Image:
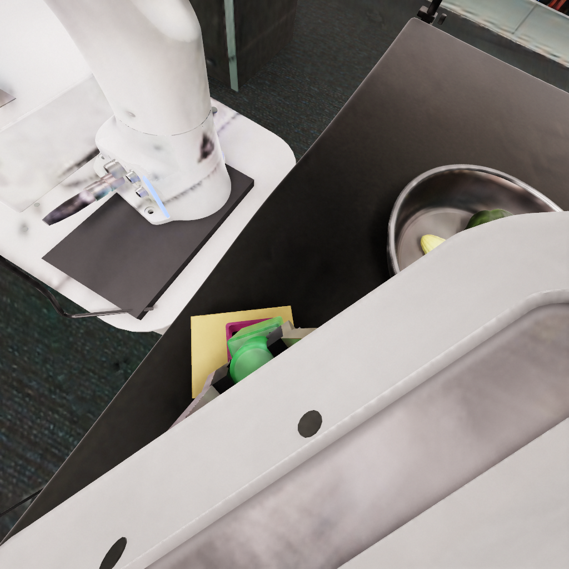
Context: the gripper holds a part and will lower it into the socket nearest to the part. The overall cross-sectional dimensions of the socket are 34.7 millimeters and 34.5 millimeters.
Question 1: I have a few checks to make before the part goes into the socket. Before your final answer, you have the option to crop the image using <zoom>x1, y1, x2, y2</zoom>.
<zoom>190, 260, 320, 390</zoom>
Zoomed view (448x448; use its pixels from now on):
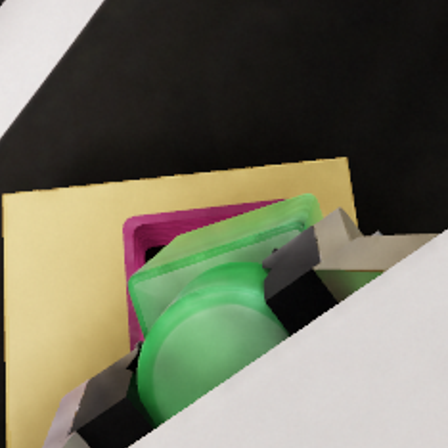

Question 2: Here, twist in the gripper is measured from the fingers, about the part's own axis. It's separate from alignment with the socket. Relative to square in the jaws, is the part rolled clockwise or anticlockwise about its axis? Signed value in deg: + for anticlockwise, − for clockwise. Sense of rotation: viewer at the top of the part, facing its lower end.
-16

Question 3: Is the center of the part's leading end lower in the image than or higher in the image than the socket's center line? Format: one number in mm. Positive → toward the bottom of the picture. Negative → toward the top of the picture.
-1.5

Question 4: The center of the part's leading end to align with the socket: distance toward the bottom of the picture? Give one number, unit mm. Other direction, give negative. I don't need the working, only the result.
1.5

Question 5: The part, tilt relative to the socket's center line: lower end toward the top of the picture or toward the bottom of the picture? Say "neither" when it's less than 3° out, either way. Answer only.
up

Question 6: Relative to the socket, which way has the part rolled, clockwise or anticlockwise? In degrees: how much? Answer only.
anticlockwise, 11°

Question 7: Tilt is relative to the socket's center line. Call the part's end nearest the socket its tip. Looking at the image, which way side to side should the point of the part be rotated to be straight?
Left

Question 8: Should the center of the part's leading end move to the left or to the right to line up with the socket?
left

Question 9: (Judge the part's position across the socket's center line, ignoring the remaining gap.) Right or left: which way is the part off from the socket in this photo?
It's off to the right.

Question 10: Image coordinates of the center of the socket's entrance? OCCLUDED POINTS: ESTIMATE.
(219, 296)

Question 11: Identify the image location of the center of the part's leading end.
(267, 285)

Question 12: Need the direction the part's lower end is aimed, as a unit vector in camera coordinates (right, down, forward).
[0.04, 0.01, 1.00]

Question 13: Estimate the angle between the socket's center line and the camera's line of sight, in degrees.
5°

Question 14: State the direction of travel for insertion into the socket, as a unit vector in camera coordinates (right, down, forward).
[-0.13, 0.34, 0.93]

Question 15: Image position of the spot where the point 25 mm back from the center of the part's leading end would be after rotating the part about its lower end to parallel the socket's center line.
(276, 271)

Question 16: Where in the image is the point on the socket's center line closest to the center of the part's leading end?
(220, 292)

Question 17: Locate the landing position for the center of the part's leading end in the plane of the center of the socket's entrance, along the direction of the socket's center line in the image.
(264, 290)
